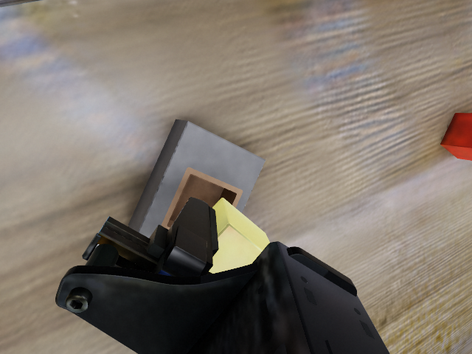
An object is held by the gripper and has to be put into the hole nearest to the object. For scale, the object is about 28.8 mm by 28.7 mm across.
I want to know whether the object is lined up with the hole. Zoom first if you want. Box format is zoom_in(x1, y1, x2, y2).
zoom_in(140, 140, 320, 320)
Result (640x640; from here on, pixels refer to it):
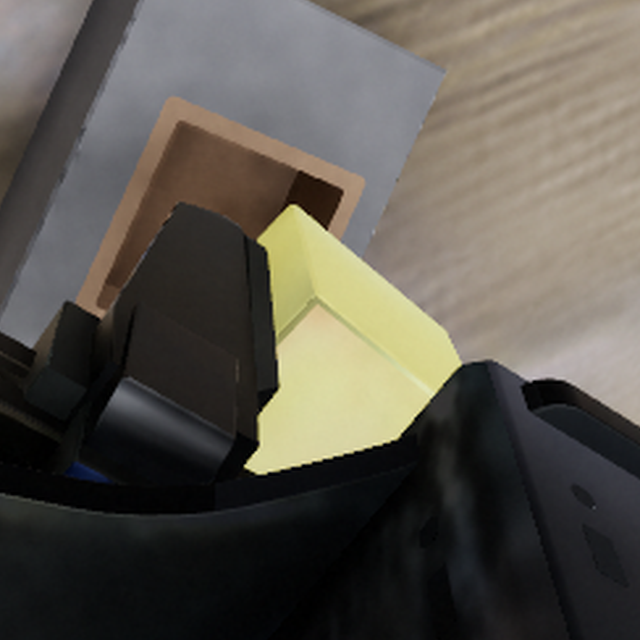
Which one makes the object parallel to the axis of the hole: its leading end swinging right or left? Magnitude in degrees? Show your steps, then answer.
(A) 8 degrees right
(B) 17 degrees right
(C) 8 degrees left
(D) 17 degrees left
Leading end at [298, 344]
20 mm back along its center line: [313, 417]
If it were straight, that would be at [362, 402]
The difference has a component of 46.8 px left
At about 7.88 px/mm, that's 46.8 / 7.88 = 5.9 mm
Its tail end leans asin(5.9 / 20) = 17° that way, so its leading end points right
So: D
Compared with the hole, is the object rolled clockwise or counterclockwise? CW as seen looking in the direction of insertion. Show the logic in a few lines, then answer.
Across its leading end, its midline runs from [226, 420] to [372, 267]
Matched to the hole, that would run from [250, 434] to [348, 252]
So it's rolled about 15° clockwise
So: clockwise
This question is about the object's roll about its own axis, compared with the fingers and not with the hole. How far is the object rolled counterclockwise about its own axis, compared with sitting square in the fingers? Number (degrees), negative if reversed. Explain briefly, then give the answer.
Across its leading end, its midline runs from [226, 420] to [372, 267]
Square in the fingers, that would run from [238, 428] to [360, 259]
So it's rolled about 8° clockwise
So: -8
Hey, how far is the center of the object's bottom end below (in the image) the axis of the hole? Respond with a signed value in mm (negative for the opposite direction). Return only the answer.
+6.1
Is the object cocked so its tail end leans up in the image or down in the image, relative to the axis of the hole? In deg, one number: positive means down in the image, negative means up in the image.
+3
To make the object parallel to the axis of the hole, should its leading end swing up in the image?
no
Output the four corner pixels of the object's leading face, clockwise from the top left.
[291, 200], [449, 332], [305, 480], [144, 358]
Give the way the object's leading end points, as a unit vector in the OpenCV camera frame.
[-0.12, -0.26, 0.96]
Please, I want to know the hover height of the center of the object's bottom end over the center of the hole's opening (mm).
27.4 mm
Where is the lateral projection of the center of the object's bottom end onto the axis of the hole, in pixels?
[291, 302]
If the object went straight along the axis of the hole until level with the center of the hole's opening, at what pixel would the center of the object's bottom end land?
[230, 283]
